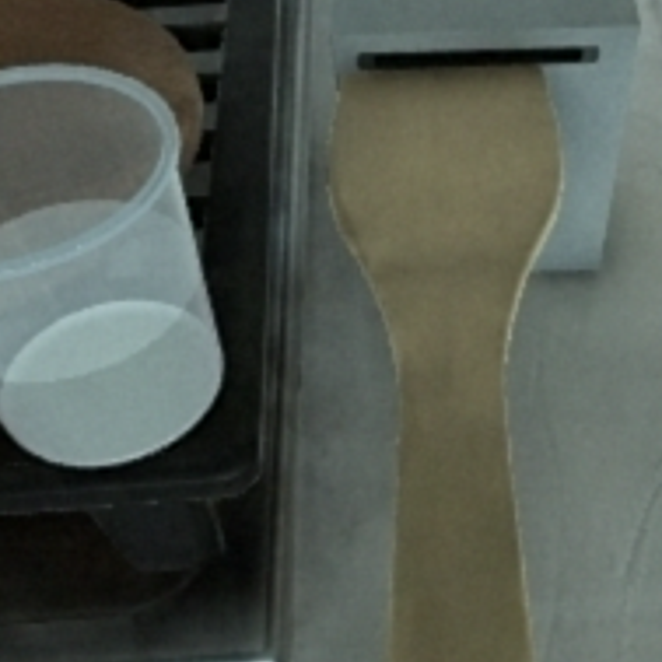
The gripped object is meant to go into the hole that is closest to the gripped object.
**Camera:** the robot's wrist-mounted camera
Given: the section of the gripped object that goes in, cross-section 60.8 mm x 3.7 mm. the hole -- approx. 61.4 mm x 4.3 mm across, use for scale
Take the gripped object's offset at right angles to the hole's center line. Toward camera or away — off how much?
2.9 mm away from the camera.

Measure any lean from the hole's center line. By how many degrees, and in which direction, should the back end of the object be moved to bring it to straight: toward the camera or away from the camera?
4.3°, away from the camera

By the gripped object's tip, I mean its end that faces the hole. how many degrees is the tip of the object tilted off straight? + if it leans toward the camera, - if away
-4.3°

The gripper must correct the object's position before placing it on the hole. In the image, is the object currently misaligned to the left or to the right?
To the left

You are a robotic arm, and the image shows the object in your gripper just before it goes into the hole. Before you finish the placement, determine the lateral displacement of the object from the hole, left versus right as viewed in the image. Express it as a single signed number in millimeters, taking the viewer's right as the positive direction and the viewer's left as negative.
-10.7 mm
